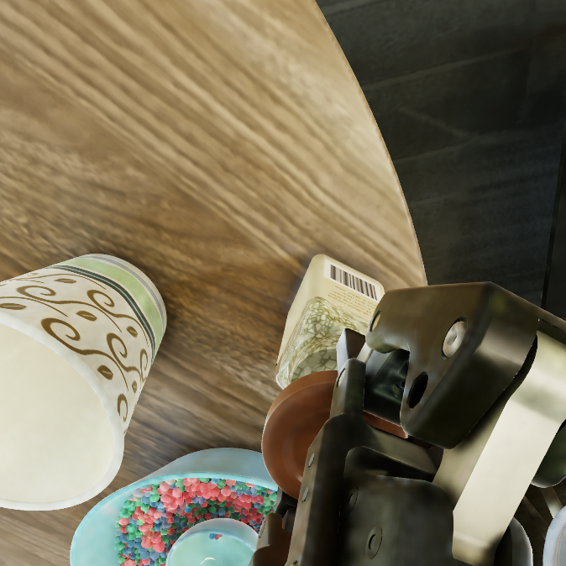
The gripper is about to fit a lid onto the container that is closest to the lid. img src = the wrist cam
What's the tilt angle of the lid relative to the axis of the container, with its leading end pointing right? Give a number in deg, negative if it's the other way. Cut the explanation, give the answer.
-1
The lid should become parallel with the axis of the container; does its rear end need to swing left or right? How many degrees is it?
1 degree left
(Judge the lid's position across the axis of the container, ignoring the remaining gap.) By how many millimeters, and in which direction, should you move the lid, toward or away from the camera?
2.1 mm away from the camera
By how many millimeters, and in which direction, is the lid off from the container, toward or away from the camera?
2.1 mm toward the camera
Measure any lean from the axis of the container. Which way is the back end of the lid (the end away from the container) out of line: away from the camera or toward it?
Toward it
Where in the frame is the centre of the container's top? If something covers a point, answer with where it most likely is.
(334, 391)
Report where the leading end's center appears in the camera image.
(333, 433)
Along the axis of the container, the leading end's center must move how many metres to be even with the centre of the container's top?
0.0311 m
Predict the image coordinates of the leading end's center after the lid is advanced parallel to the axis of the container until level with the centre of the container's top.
(333, 386)
